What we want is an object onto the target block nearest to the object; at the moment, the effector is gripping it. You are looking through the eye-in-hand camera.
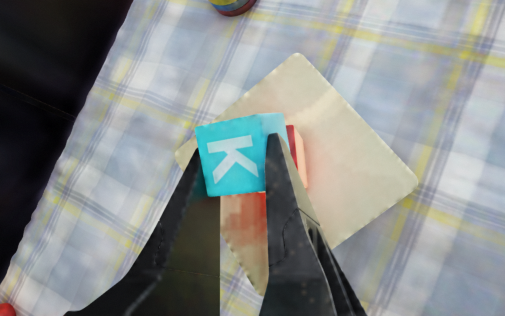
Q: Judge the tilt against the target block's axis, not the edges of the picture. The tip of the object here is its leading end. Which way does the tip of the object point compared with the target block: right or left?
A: Right
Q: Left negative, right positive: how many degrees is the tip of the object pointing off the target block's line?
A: 5.9°
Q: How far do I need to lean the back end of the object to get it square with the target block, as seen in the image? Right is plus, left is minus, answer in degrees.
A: 5.9°
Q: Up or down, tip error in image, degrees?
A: Up 19.8°
